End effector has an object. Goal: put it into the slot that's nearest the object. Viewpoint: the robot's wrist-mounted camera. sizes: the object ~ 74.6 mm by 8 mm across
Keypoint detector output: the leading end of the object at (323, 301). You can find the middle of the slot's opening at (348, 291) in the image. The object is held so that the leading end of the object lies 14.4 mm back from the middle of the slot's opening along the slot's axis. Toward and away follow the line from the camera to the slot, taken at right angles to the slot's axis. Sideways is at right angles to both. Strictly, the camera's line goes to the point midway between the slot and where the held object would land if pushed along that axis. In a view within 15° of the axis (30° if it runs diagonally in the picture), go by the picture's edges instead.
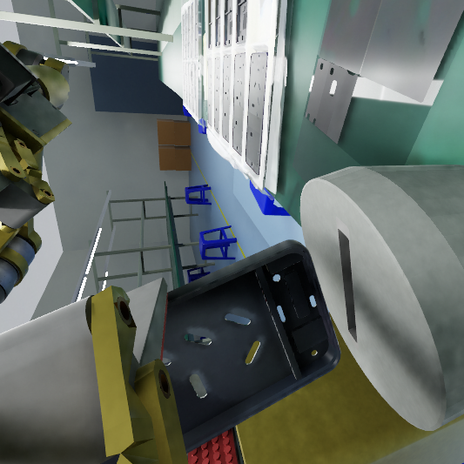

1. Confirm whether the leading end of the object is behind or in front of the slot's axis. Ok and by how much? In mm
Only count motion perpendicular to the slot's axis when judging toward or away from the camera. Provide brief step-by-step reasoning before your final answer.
Leading end at (323, 301), slot at (348, 291)
Gap along the axis ≈ 14.4 mm
Pushed straight in, it lands at (349, 290)
Its miss has a component of 1.1 px toward the viewer
Scale that way ≈ 0.59 px/mm
Offset = 1.1 / 0.59 = 1.9 mm
=> in front, 1.9 mm
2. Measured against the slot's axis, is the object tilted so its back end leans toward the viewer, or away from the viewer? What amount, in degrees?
toward, 1°
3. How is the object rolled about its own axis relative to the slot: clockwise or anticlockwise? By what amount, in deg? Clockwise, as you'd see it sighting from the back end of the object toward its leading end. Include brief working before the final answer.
Across its leading end, its midline runs from (305, 243) to (339, 352)
Matched to the slot, that would run from (313, 251) to (331, 340)
So it's rolled about 15° anticlockwise
=> anticlockwise, 15°
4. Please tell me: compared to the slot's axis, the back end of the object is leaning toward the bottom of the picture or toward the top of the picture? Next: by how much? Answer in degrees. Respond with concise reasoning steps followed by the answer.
Leading end at (323, 301)
50 mm back along its center line: (229, 349)
If it were straight, that would be at (227, 341)
The difference has a component of 7.4 px toward the bottom of the picture
At about 2.32 px/mm, that's 7.4 / 2.32 = 3.2 mm
Its back end leans asin(3.2 / 50) = 4° that way, so its leading end points toward the top of the picture
=> down, 4°
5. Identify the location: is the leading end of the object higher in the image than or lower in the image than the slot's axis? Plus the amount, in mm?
higher, 0.5 mm
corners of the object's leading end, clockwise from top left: (301, 240), (308, 245), (343, 357), (336, 347)
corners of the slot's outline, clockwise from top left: (337, 227), (348, 238), (357, 344), (348, 330)
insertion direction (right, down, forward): [0.93, -0.32, 0.18]
